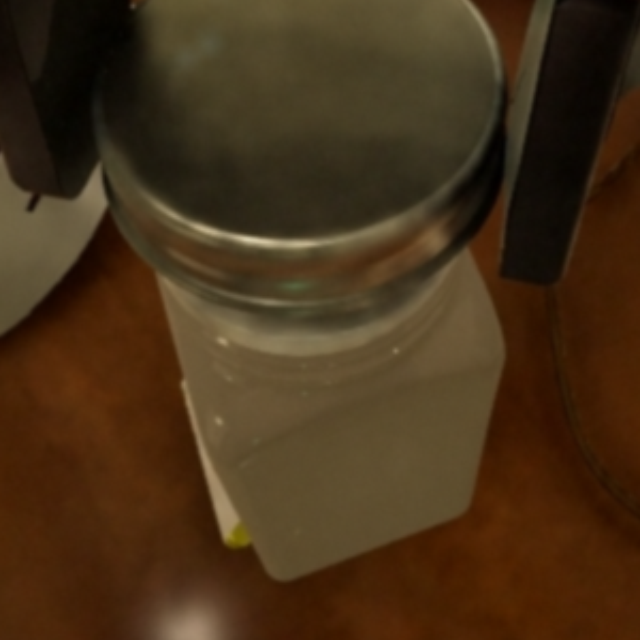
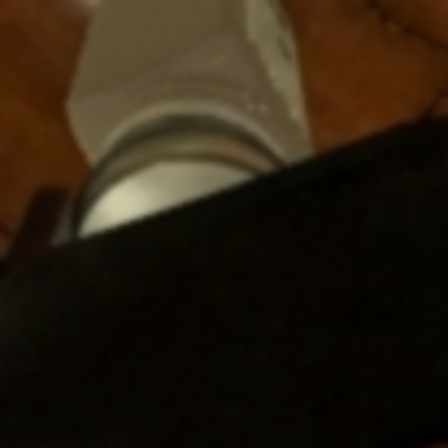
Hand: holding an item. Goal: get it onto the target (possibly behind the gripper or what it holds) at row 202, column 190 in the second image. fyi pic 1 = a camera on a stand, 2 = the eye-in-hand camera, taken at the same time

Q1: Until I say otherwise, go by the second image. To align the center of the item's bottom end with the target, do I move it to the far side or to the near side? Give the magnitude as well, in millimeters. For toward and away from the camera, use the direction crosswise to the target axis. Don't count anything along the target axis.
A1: 0 mm

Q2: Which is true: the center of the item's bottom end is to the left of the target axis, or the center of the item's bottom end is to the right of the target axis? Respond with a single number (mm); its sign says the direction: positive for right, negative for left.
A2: 1

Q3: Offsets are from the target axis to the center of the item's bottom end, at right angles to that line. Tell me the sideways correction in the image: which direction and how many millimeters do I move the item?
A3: Left, 1 mm
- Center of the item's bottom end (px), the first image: x=306, y=141
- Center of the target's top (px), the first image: x=306, y=186
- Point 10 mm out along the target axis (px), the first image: x=301, y=139
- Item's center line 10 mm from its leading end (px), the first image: x=300, y=82
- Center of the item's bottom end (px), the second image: x=192, y=234
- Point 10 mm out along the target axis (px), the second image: x=189, y=231
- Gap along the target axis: 10 mm
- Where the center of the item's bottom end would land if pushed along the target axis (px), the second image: x=193, y=204
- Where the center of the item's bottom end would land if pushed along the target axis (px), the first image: x=311, y=189
